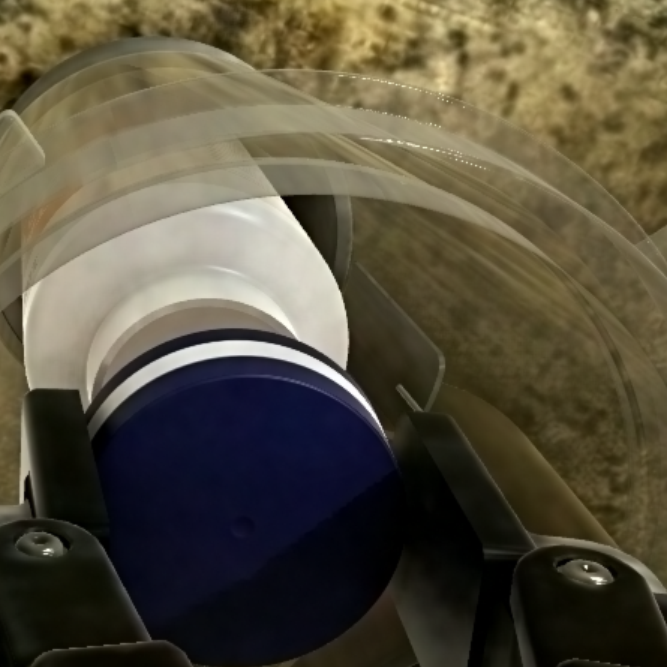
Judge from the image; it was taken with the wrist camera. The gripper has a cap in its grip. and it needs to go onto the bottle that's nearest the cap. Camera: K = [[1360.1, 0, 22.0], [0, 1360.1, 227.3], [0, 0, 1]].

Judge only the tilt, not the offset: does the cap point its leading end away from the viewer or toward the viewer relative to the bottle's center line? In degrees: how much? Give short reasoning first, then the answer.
If it were straight, the cap would be seen about 28° from end-on
It's seen about 28° from end-on
Its rear end leans 28 - 28 = 0°
Answer: 0°
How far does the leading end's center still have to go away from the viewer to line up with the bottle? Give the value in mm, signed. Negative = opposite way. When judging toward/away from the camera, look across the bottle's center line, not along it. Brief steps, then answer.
Leading end at [226, 474], bottle at [204, 405]
Gap along the axis ≈ 17.9 mm
Pushed straight on, it lands at [207, 416]
Its miss has a component of 11.0 px away from the viewer
Scale that way ≈ 6.59 px/mm
Offset = 11.0 / 6.59 = 1.7 mm
Answer: -1.7
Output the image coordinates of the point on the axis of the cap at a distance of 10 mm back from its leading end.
[238, 513]
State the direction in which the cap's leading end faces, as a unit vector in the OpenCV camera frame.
[0.00, -0.29, 0.96]
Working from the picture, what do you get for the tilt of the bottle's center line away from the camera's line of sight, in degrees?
25
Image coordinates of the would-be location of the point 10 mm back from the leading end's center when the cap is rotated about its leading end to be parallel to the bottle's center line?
[238, 513]
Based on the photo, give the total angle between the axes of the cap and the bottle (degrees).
1
